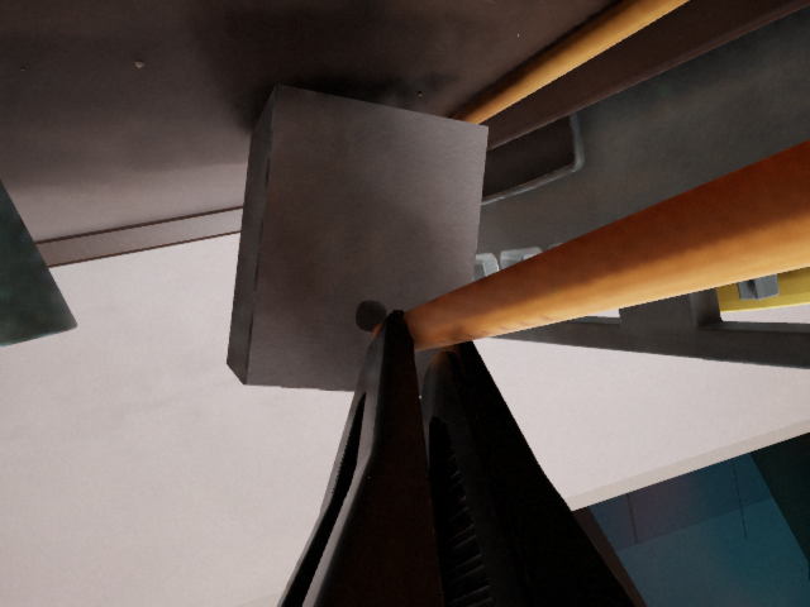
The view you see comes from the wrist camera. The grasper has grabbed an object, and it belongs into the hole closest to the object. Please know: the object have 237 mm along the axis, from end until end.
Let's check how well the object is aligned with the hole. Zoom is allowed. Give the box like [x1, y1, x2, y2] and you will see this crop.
[260, 260, 440, 440]
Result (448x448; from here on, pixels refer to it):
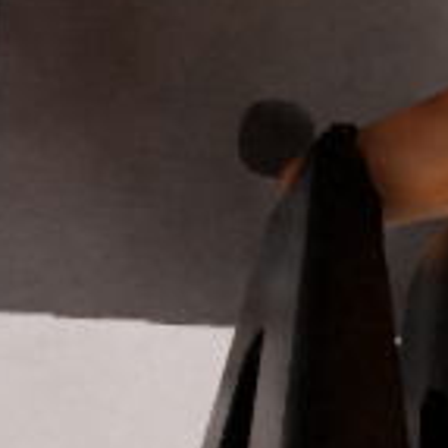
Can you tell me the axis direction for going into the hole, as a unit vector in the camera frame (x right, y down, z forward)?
[-0.31, -0.01, 0.95]
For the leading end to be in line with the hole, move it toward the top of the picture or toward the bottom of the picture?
Up
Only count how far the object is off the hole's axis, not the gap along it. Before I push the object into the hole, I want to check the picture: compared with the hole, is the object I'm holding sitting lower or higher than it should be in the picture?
lower
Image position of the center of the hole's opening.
(276, 138)
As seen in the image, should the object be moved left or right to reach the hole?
Right
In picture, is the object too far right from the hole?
No
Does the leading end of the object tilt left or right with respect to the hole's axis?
Right
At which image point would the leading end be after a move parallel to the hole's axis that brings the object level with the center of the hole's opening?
(223, 179)
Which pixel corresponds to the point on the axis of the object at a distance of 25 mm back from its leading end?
(403, 169)
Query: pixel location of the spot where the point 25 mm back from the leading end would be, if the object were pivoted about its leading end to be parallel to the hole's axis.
(416, 218)
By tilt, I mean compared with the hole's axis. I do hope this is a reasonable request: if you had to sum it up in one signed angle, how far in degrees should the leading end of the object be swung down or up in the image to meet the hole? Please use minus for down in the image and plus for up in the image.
+8°
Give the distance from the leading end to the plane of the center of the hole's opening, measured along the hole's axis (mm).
32.3 mm
